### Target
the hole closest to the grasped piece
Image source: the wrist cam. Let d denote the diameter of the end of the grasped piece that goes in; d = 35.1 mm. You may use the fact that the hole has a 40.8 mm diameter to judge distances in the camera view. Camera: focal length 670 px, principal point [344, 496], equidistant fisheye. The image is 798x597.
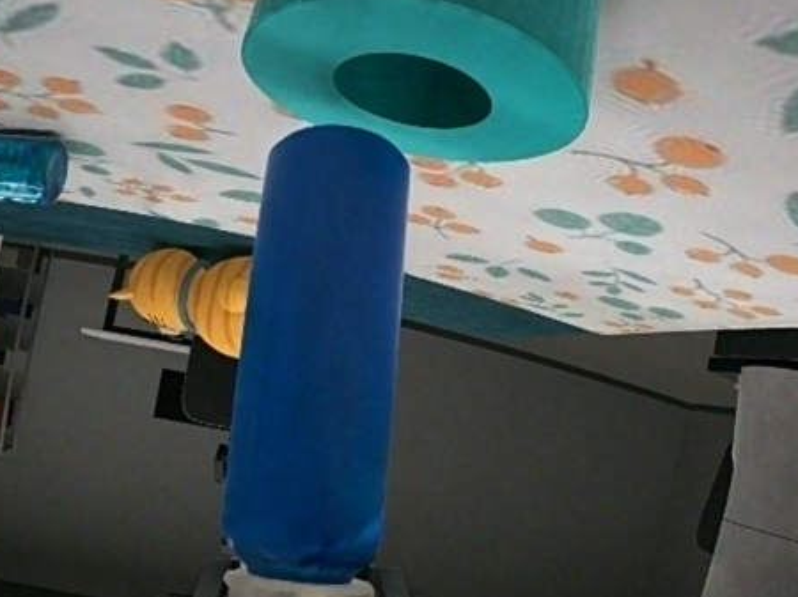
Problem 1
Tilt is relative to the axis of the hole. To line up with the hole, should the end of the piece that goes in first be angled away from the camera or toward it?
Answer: toward
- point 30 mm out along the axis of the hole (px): [389, 198]
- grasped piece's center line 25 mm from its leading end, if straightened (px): [318, 252]
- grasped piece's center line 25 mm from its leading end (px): [329, 248]
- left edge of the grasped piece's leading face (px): [272, 152]
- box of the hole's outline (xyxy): [332, 52, 492, 128]
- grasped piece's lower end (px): [339, 158]
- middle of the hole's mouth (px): [412, 93]
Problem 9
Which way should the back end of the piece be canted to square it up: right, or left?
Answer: It should be canted left.
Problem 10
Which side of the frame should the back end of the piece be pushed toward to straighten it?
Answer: Left
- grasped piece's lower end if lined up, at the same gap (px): [395, 169]
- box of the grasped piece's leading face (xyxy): [272, 122, 407, 189]
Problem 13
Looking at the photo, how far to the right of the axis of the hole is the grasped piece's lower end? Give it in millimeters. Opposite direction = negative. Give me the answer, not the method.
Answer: -13.9
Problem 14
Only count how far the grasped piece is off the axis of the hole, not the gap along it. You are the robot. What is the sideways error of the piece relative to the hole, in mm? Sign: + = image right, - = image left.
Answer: -13.9 mm
